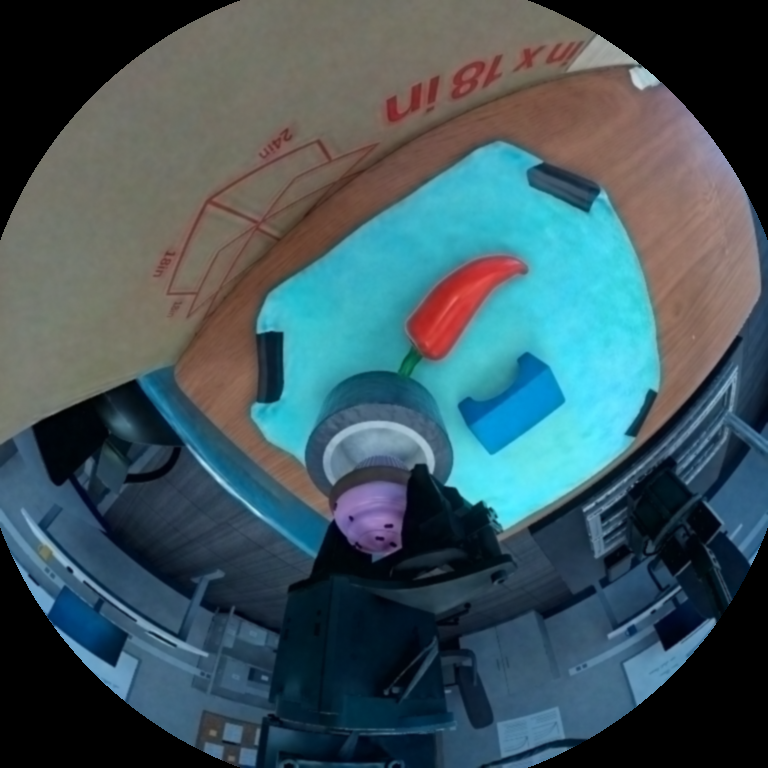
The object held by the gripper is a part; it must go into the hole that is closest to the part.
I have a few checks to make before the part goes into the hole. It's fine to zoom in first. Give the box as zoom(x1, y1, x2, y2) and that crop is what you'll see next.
zoom(280, 380, 470, 570)
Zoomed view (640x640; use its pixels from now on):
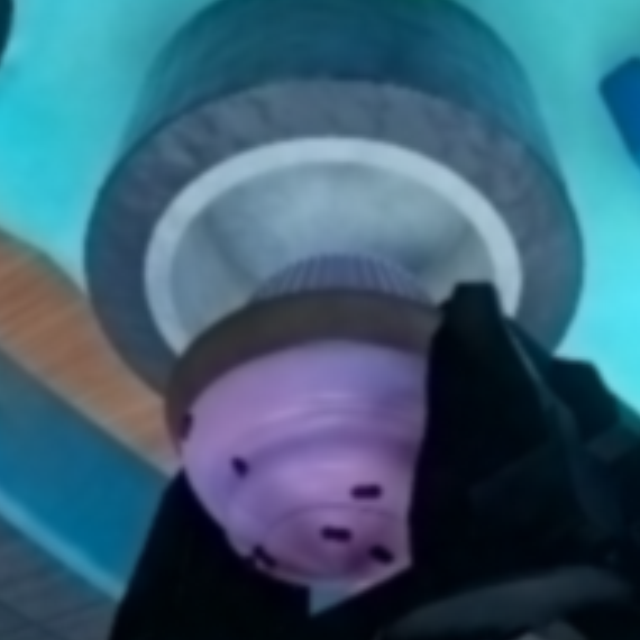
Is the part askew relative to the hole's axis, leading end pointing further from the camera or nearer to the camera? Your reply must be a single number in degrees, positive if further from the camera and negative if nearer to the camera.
1
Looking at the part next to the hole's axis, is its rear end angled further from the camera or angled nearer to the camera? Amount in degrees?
1° nearer
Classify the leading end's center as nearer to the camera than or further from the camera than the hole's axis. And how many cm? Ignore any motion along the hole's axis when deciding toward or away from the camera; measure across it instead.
0.39 cm further
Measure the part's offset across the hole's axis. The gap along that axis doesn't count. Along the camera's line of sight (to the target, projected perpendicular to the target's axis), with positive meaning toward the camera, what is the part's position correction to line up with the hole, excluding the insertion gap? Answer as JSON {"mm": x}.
{"mm": 3.9}
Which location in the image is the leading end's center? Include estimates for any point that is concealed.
(340, 320)
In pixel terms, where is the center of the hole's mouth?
(333, 297)
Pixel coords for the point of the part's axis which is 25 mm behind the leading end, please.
(340, 432)
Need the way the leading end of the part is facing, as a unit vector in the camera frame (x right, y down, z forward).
[-0.01, -0.40, 0.92]
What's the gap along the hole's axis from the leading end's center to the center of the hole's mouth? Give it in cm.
0.14 cm
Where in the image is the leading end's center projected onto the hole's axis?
(332, 302)
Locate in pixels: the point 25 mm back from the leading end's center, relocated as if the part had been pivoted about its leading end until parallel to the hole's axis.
(339, 433)
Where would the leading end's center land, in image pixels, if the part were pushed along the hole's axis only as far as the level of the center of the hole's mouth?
(340, 314)
